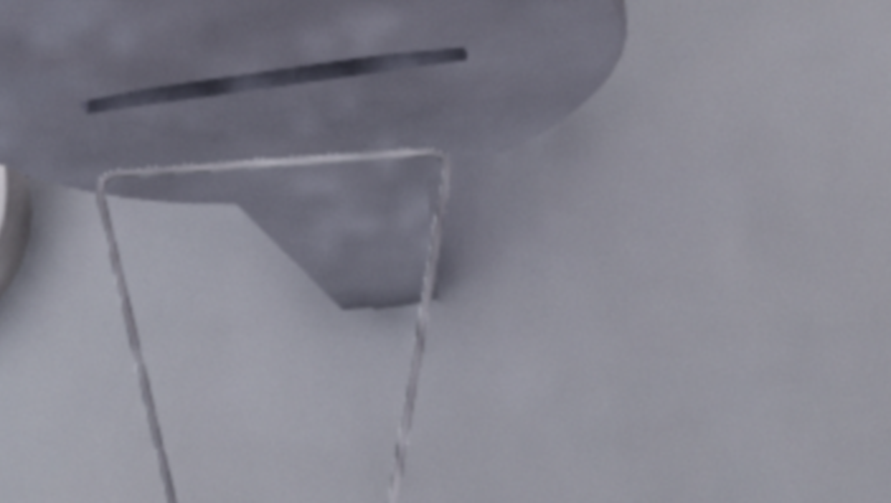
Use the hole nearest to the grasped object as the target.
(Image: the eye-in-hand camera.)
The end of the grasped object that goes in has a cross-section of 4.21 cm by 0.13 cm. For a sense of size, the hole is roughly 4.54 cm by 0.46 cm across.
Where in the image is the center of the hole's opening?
[269, 79]

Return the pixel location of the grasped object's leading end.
[272, 157]

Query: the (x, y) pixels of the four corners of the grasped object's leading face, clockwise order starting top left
[99, 167], [445, 144], [445, 147], [101, 170]

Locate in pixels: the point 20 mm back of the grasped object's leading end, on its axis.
[279, 320]

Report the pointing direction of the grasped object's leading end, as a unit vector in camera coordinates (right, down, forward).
[-0.05, -0.91, 0.41]

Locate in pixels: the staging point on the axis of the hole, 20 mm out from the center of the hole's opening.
[280, 244]

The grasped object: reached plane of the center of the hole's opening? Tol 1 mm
No

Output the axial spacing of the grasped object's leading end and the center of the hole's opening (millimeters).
5.7 mm

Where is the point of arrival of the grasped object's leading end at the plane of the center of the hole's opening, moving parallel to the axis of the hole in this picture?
[269, 113]

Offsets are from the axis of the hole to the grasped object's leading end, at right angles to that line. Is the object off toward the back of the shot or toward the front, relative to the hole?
Toward the back

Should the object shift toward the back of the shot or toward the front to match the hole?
Toward the front

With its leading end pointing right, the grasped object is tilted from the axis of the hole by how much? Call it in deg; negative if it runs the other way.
1

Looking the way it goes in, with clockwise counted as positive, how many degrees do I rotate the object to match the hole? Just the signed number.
-8

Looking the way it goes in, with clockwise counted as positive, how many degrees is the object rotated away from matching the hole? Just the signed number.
+8

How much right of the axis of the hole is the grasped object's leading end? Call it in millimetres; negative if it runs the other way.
-0.3
